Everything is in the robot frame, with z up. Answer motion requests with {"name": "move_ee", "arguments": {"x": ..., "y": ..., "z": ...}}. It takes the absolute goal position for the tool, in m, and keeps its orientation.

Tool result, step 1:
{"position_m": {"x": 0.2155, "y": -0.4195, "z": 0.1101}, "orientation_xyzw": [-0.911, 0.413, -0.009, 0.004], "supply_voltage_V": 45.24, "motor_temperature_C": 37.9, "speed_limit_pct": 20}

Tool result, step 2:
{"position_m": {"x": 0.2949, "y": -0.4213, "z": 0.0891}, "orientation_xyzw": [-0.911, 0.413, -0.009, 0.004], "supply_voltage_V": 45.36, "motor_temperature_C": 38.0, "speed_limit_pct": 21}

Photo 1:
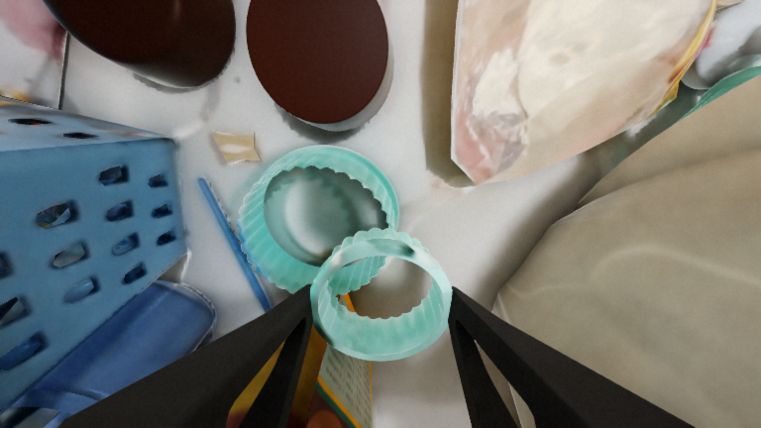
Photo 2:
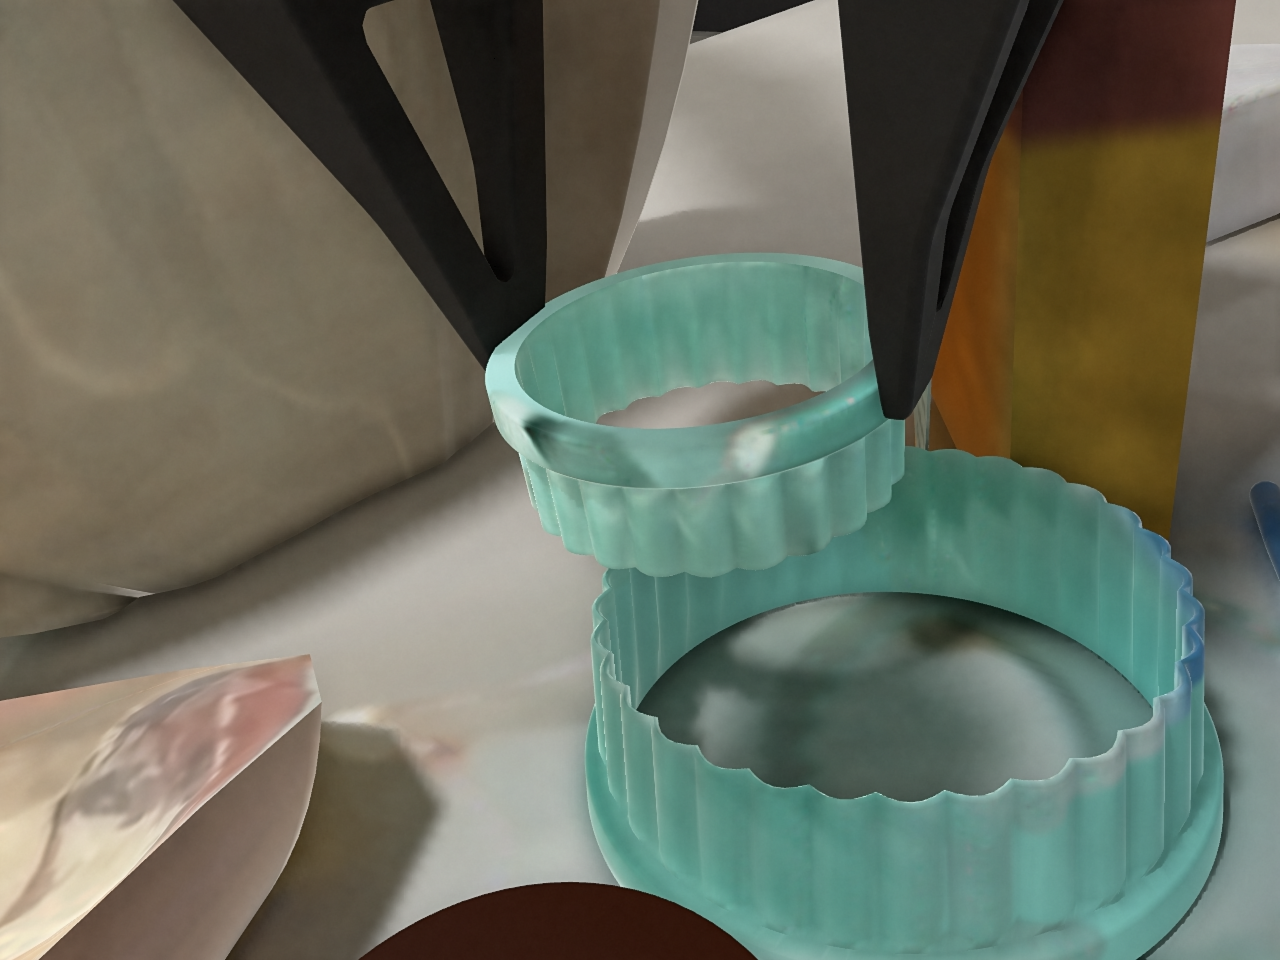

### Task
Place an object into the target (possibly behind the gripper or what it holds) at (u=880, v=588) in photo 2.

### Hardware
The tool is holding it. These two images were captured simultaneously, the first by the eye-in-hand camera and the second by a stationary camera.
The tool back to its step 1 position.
{"name": "move_ee", "arguments": {"x": 0.2155, "y": -0.4195, "z": 0.1101}}
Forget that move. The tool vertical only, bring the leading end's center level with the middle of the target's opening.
{"name": "move_ee", "arguments": {"x": 0.2949, "y": -0.4213, "z": 0.0875}}
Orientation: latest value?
[-0.911, 0.413, -0.009, 0.004]
